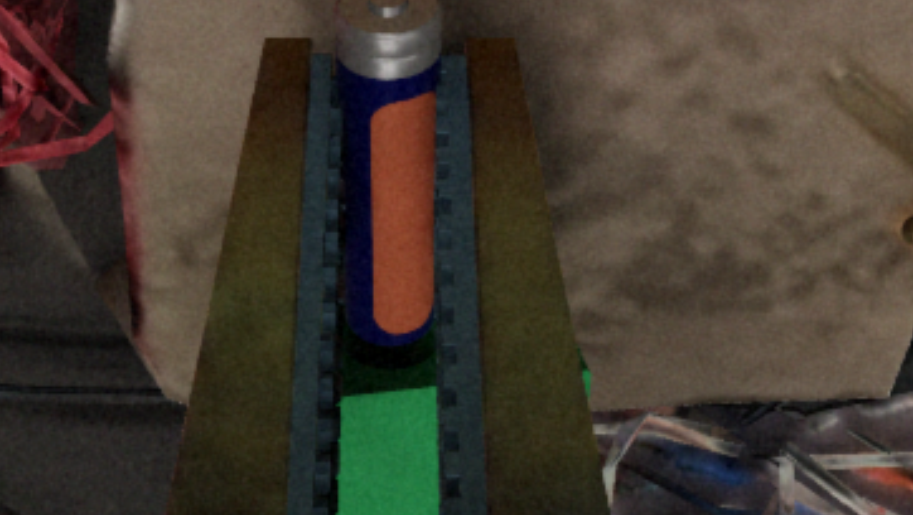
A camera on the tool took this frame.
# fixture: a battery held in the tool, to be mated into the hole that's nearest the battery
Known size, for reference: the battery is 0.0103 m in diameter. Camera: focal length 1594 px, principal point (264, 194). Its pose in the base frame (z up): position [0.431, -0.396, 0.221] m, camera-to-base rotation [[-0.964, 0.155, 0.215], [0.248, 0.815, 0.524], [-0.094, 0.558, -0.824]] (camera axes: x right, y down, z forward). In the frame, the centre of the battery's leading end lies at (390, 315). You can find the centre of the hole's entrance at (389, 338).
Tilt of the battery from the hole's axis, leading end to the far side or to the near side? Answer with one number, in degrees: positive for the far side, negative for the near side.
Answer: 9
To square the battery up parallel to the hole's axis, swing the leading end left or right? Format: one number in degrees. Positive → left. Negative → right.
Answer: 1
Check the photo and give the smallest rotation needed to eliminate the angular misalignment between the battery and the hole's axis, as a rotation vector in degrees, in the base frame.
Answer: [9, -2, -1]
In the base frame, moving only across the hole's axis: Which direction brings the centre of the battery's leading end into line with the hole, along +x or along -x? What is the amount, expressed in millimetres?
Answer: 0.1 mm +x
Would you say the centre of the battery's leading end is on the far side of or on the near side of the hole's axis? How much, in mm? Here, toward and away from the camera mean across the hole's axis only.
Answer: 2.0 mm to the near side
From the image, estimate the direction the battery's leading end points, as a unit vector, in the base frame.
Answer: [0.20, 0.97, -0.16]
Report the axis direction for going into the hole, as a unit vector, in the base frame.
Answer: [0.23, 0.97, 0.00]
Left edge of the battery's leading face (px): (344, 314)
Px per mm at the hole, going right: 8.6
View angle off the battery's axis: 42°
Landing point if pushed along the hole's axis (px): (389, 349)
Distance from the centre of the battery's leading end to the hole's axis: 2.0 mm
